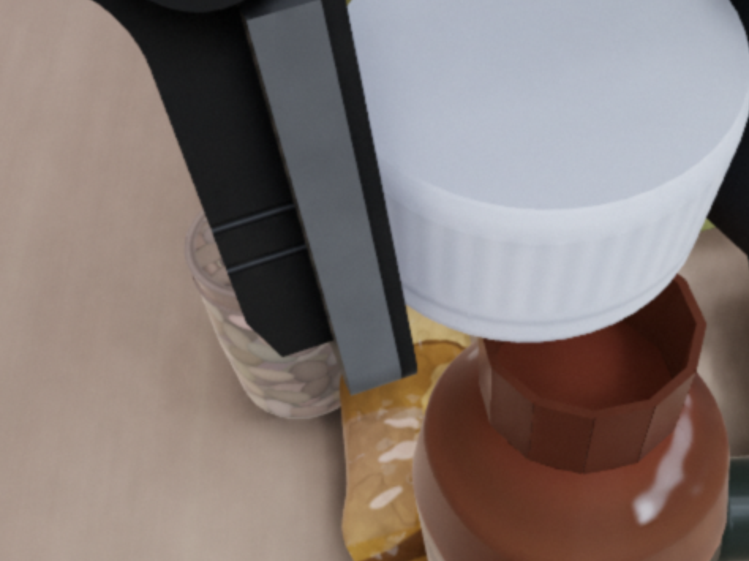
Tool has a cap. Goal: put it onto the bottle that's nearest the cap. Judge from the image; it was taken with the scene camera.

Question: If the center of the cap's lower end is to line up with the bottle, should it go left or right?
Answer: Right

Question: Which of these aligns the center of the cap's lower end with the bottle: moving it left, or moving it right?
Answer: Right

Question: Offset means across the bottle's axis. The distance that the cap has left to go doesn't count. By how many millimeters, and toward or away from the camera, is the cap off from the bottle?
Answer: 9.1 mm toward the camera.

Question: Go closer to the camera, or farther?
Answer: Farther.

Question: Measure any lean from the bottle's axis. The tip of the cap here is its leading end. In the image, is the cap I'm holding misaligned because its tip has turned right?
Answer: No

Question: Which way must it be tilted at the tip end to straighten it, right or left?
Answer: right

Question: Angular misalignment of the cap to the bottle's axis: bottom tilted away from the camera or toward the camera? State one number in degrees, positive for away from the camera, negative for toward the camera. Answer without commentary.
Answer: 5
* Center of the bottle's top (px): [590, 322]
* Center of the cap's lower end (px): [518, 198]
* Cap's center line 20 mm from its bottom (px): [538, 53]
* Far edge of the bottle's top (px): [597, 238]
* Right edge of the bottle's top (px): [706, 332]
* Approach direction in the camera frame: [0.09, 0.52, 0.85]
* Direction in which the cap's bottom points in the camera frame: [0.04, 0.44, 0.90]
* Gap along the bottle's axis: 33.6 mm
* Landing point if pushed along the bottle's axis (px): [511, 365]
